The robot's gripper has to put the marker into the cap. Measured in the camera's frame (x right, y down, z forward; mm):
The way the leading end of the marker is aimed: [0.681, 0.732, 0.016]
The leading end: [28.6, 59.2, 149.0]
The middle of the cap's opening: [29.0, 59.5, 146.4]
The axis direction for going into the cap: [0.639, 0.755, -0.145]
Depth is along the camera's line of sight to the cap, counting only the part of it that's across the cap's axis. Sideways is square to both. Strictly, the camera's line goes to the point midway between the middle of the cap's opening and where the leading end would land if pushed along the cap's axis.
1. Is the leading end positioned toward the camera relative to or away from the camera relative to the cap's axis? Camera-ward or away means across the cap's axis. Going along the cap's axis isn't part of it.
away

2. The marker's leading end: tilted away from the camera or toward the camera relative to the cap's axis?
away

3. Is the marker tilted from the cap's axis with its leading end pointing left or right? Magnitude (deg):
right, 4°
